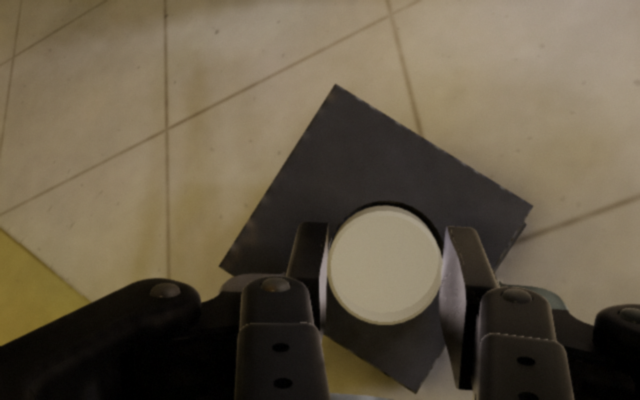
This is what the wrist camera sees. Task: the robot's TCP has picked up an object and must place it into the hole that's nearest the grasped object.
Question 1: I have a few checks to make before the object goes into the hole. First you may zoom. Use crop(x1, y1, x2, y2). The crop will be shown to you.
crop(250, 110, 490, 350)
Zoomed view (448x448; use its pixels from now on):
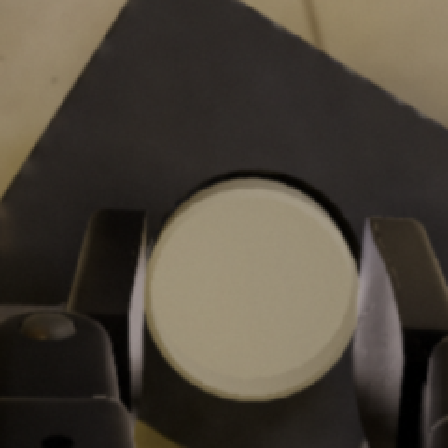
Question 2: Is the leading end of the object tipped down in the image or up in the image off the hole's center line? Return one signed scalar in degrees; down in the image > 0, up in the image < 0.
-9
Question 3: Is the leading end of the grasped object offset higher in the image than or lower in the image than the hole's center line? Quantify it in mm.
0 mm
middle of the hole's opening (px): (254, 279)
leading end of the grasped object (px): (249, 278)
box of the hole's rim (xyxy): [144, 169, 364, 389]
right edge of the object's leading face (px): (352, 279)
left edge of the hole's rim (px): (144, 279)
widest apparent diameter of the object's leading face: 203 px
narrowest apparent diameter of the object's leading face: 198 px
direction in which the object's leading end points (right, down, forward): [0.07, -0.09, 0.99]
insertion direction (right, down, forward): [0.04, 0.07, 1.00]
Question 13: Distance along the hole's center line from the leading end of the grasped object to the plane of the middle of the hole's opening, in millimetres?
Hard to tell when looking along the axis: roughly 0 to 14 mm. A side view would help.
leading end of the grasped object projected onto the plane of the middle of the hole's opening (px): (248, 278)
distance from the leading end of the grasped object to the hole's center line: 1 mm
